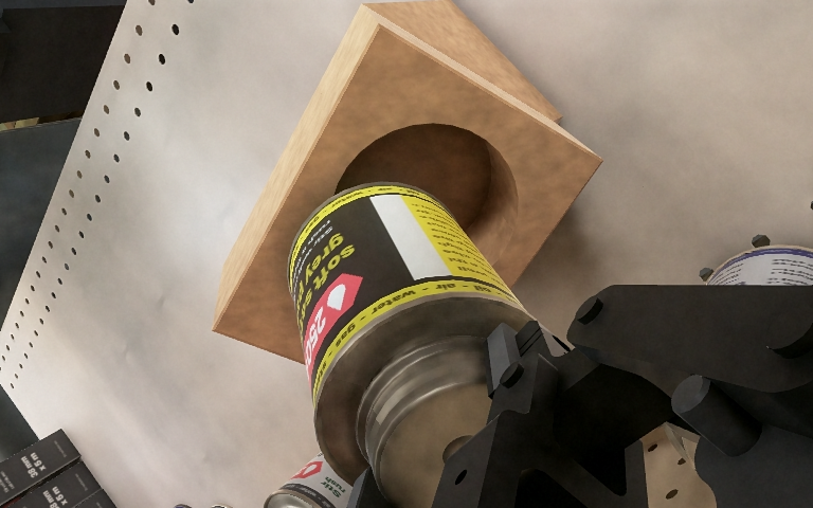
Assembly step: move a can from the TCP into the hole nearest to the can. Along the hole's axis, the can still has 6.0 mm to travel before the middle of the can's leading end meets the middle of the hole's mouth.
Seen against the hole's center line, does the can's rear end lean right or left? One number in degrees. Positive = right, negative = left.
5

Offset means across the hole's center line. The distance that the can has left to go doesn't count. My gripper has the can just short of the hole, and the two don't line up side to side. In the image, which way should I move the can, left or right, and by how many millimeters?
Right, 22 mm

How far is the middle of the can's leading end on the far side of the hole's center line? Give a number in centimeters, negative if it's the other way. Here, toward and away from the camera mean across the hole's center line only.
0.9

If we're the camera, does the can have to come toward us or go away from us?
toward us
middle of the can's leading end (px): [378, 266]
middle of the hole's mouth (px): [426, 216]
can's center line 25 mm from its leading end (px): [394, 300]
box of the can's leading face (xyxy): [286, 180, 464, 342]
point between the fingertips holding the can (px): [459, 435]
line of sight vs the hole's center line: 27 degrees
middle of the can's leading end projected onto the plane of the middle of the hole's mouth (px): [376, 258]
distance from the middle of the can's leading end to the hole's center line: 2.4 cm
